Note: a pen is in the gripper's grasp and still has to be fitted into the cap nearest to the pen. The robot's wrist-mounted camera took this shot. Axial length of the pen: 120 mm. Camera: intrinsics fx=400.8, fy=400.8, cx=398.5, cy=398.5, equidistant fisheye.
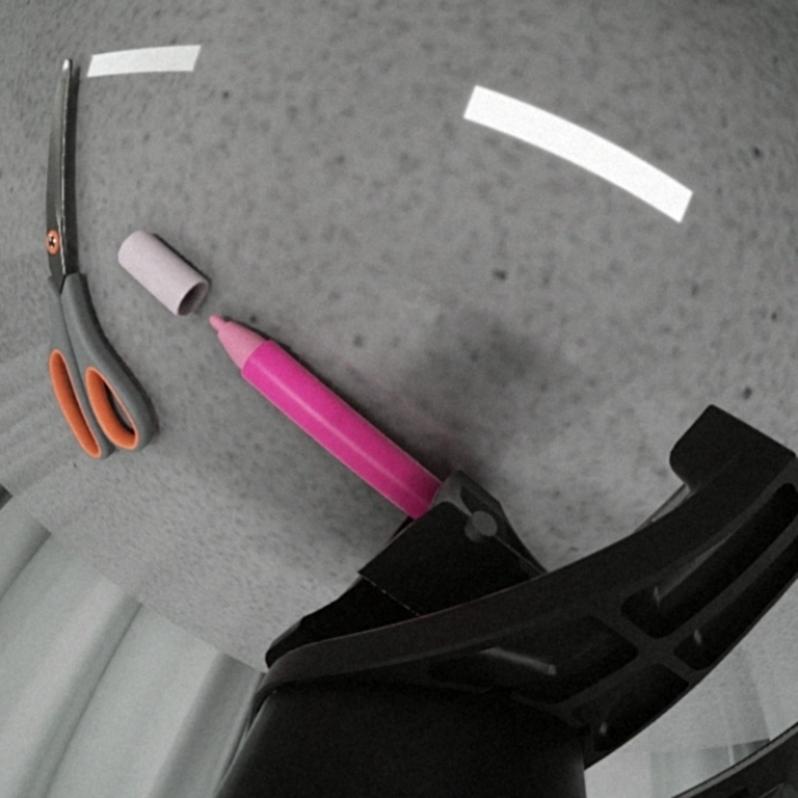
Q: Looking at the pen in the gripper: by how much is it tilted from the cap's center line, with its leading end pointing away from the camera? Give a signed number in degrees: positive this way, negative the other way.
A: 4
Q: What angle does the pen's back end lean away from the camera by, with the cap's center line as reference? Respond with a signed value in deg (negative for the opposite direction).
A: -4
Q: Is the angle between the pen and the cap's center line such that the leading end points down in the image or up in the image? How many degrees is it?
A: Up, 2°
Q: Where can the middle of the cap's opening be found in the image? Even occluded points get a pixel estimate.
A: (192, 299)
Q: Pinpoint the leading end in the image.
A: (212, 317)
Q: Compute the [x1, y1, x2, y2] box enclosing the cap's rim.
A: [178, 282, 206, 315]
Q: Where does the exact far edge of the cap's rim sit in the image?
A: (198, 304)
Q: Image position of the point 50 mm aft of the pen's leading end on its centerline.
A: (317, 410)
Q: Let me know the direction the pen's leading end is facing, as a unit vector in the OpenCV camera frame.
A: [-0.77, -0.64, -0.05]
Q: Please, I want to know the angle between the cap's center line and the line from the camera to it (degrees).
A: 65°
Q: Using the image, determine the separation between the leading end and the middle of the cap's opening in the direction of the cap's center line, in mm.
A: 9.9 mm
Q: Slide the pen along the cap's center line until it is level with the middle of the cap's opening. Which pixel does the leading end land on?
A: (193, 301)
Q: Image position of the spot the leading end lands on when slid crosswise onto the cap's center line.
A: (211, 315)
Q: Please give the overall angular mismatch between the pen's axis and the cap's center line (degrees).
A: 5°
